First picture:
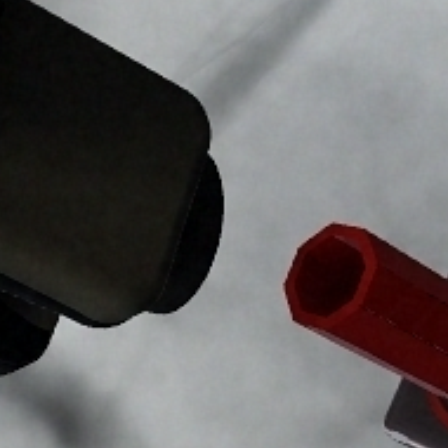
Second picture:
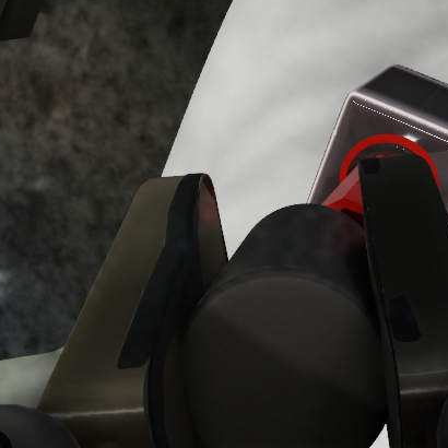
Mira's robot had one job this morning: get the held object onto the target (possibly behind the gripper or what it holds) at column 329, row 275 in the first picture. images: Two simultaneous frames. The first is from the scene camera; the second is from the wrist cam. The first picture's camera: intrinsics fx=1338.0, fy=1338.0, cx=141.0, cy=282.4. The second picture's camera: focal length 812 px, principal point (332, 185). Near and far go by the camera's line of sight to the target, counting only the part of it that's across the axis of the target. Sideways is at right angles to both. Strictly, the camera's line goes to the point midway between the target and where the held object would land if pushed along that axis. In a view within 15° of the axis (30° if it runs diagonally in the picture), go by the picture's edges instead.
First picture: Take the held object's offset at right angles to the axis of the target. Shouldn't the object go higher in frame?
Yes
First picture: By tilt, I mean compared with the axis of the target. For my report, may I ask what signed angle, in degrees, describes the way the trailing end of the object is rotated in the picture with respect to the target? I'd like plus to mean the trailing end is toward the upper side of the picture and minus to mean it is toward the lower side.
-13°
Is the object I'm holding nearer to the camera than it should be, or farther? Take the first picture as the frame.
It's nearer than it should be.
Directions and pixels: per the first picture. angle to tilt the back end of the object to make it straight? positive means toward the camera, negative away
+7°
